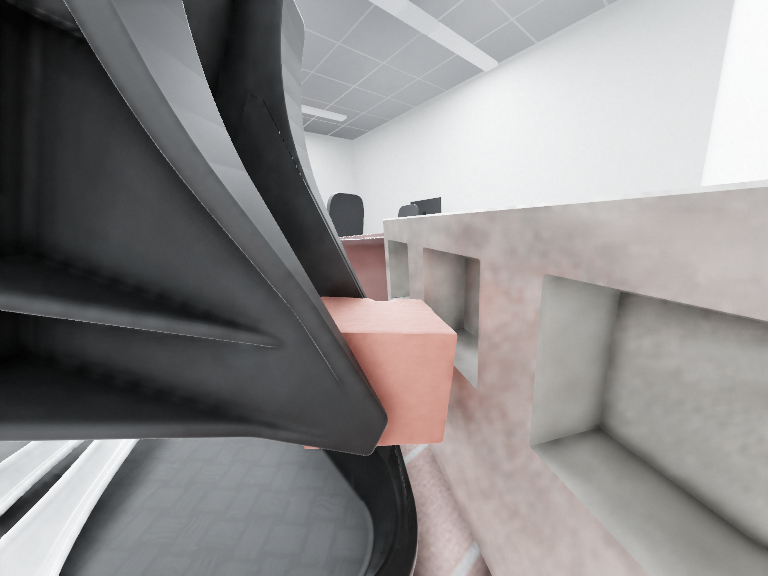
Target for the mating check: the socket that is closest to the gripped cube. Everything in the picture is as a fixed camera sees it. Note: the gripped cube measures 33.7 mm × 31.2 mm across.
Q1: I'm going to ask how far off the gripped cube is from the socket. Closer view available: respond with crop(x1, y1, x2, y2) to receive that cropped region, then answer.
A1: crop(170, 156, 590, 576)
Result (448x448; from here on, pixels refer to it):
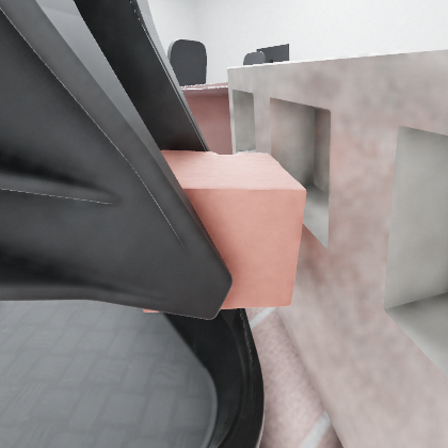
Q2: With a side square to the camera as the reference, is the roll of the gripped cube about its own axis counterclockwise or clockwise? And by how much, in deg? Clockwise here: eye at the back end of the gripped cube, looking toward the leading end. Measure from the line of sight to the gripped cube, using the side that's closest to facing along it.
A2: 27° clockwise
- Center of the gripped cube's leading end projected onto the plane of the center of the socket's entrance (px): (294, 215)
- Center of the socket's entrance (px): (293, 161)
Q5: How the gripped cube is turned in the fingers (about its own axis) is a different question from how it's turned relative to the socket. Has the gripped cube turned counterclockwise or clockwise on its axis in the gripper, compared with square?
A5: Counterclockwise
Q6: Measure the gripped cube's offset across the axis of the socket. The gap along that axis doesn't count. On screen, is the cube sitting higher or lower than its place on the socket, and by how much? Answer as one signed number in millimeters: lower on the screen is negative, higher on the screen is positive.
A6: -15 mm
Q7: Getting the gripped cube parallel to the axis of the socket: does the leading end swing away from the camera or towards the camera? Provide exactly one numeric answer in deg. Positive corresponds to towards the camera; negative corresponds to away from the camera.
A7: -1
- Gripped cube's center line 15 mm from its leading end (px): (229, 218)
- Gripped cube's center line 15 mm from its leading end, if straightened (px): (230, 227)
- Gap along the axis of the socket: 5 mm
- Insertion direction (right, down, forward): [0.97, -0.12, 0.19]
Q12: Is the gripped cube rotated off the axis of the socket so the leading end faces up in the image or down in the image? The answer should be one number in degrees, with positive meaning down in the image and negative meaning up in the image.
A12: 10
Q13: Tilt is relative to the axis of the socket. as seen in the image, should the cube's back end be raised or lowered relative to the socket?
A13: it should be lowered.
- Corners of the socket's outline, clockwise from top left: (269, 96), (330, 110), (327, 250), (272, 190)
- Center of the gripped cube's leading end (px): (279, 218)
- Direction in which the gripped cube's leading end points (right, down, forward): [0.99, 0.04, 0.14]
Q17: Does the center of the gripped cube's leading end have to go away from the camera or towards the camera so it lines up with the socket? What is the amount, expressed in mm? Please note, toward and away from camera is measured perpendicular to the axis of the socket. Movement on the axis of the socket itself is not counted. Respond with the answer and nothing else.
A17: 8 mm towards
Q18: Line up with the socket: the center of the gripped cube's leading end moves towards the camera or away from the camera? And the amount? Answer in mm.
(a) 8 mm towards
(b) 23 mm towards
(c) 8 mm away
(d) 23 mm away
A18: a
